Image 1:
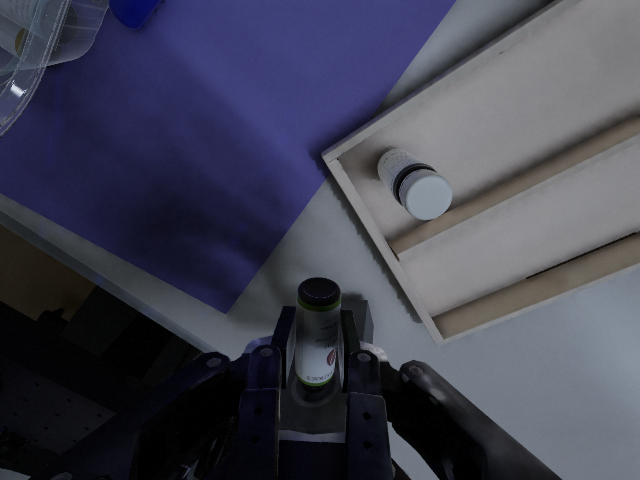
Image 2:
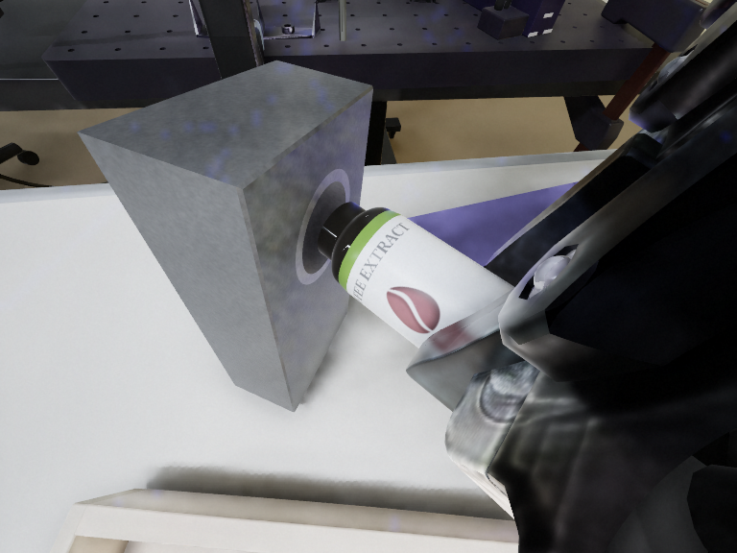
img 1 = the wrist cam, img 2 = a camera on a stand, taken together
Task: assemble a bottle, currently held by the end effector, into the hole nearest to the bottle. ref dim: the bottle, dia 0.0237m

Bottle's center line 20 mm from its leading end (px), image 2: [398, 271]
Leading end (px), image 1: [313, 381]
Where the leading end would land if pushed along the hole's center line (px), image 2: [325, 224]
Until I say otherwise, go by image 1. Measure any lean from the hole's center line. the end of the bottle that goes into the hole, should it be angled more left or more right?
right
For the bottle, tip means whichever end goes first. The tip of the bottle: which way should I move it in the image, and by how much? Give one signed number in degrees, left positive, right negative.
-17°
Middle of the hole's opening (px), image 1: [315, 382]
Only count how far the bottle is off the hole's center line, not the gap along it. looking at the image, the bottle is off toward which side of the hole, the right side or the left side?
the left side
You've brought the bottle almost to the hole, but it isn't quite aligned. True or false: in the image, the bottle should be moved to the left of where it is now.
False
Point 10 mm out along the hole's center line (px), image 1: [311, 371]
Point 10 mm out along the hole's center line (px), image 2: [359, 241]
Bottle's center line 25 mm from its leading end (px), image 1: [315, 351]
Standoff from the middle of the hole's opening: 4 mm
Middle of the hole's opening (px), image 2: [326, 229]
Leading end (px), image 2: [338, 228]
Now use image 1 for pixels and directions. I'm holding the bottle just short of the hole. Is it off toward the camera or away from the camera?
It's off toward the camera.
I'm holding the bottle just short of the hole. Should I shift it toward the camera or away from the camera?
I should shift it away from the camera.
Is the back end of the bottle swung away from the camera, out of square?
No
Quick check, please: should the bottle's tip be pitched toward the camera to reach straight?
Yes
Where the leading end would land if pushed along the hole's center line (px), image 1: [315, 385]
